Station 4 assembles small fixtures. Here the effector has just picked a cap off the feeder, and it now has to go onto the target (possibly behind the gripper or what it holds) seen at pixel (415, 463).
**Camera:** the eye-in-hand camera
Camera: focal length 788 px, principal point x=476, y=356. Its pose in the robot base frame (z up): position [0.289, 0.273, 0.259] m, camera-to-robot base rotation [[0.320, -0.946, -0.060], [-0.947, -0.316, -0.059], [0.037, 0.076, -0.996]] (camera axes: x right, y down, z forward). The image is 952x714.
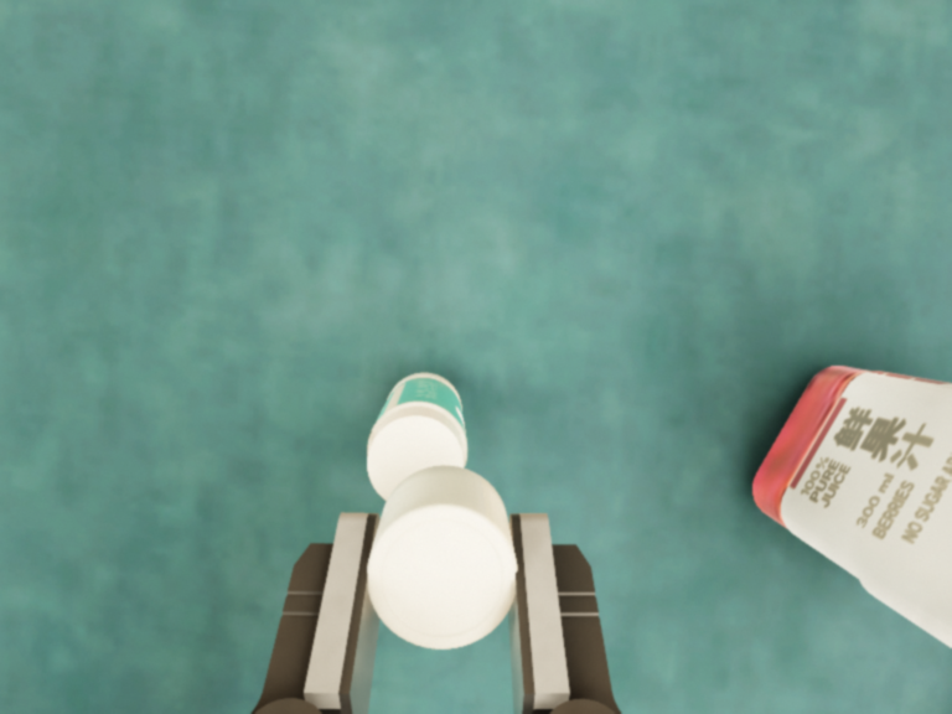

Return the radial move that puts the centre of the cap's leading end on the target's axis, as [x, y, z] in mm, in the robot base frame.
[5.2, 8.7, 0.0]
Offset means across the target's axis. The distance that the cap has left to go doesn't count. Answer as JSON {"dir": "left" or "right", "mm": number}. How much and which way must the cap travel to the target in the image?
{"dir": "left", "mm": 6.6}
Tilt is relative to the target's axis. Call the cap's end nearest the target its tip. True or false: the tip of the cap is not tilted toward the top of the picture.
False
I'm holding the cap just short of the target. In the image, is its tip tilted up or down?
Up
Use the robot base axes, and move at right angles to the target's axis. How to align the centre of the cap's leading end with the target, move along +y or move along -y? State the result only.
+y
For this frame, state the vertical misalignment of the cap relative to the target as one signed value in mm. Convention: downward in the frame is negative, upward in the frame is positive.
-7.8 mm
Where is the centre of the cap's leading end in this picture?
x=444, y=527
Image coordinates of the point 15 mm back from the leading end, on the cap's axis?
x=443, y=554
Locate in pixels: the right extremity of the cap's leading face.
x=508, y=526
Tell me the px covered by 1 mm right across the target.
4.4
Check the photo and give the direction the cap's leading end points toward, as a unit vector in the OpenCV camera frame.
[-0.03, -0.12, 0.99]
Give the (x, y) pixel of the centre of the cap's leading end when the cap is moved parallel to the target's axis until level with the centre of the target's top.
x=444, y=496
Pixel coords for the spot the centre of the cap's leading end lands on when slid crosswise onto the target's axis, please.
x=410, y=488
